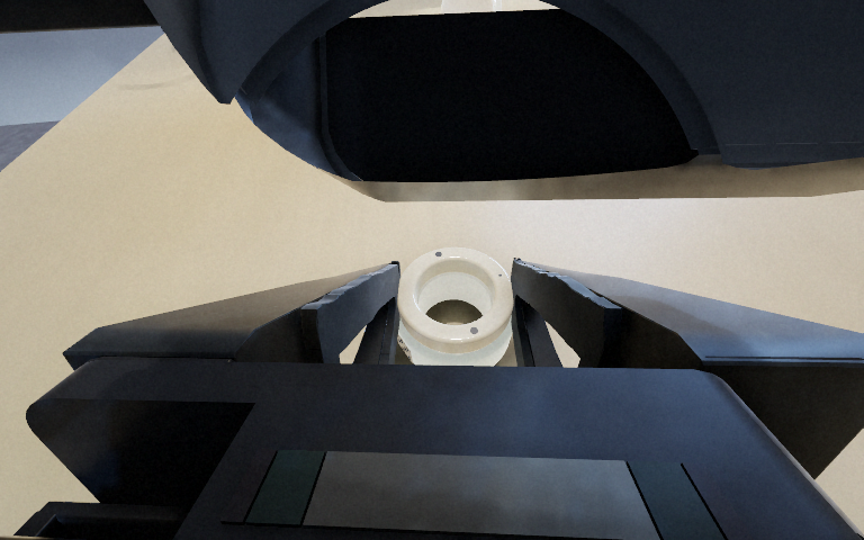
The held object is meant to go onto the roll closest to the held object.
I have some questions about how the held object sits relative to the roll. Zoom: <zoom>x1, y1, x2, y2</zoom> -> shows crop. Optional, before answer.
<zoom>320, 210, 530, 420</zoom>
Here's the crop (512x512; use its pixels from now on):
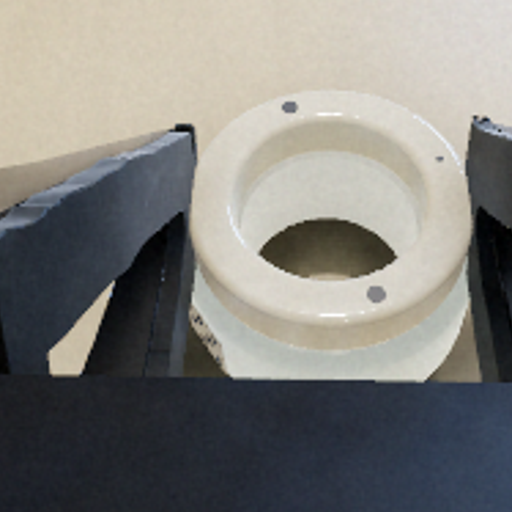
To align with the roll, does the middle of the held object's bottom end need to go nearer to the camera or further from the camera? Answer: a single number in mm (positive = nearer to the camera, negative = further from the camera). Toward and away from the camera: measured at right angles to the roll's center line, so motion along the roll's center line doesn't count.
-2
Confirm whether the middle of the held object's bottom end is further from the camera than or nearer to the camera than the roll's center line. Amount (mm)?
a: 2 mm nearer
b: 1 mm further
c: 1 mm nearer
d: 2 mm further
a
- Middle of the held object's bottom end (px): (328, 226)
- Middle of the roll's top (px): (328, 226)
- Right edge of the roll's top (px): (479, 232)
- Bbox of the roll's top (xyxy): [183, 114, 477, 368]
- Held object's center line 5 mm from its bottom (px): (329, 206)
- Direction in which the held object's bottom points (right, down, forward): [0.05, 0.63, 0.78]
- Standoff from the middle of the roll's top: 3 mm
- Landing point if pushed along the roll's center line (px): (328, 237)
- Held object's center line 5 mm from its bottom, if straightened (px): (329, 206)
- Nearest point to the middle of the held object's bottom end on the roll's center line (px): (328, 215)
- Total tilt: 1 degree
